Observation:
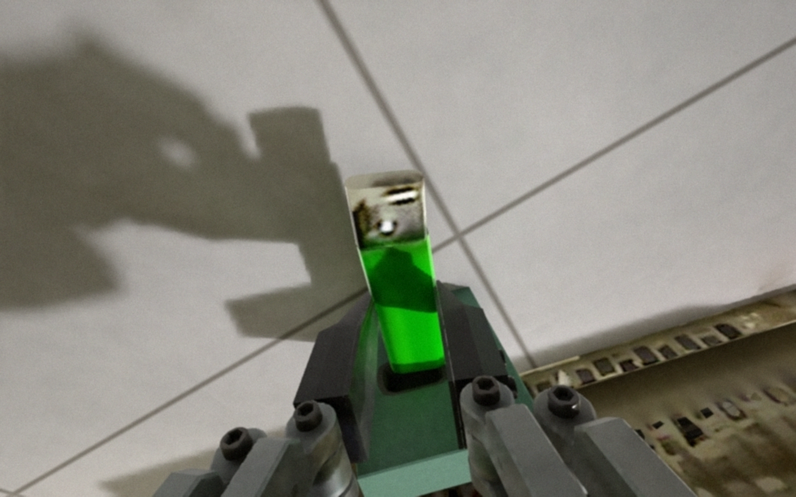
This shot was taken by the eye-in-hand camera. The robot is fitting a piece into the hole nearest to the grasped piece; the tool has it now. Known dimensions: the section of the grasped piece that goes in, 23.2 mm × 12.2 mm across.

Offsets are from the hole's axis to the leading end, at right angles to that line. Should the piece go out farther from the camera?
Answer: No

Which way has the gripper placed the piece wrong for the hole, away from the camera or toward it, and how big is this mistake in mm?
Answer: Away from the camera, 3 mm.

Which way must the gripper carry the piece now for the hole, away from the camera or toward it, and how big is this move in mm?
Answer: Toward the camera, 3 mm.

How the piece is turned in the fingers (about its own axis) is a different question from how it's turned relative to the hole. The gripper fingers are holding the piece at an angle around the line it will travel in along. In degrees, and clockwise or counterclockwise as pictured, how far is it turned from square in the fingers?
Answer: 3 degrees, counterclockwise

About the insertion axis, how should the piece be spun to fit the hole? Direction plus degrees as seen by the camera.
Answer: CCW 7°

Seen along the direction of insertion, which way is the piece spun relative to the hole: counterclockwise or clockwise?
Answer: It's spun clockwise.

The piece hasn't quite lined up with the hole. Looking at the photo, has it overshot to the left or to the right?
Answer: It has overshot to the right.

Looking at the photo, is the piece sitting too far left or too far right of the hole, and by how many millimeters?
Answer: Too far right, 3 mm

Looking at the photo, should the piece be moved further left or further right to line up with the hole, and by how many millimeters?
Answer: Further left, 3 mm
